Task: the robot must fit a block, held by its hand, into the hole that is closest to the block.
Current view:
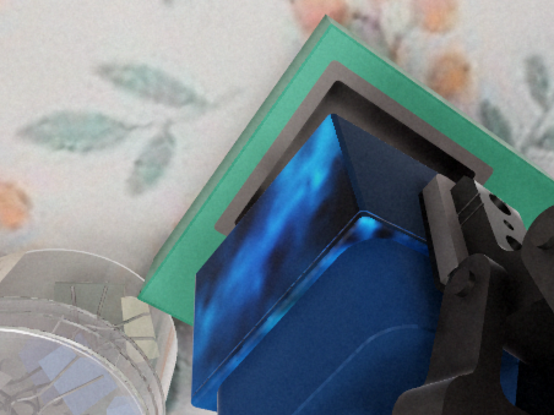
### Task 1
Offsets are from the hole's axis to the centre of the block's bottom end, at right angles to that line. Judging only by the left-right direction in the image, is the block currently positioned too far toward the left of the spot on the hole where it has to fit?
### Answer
Yes

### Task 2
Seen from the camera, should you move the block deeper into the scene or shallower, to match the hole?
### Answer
Deeper

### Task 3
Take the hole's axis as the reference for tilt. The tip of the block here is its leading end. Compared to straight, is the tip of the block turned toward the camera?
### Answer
Yes
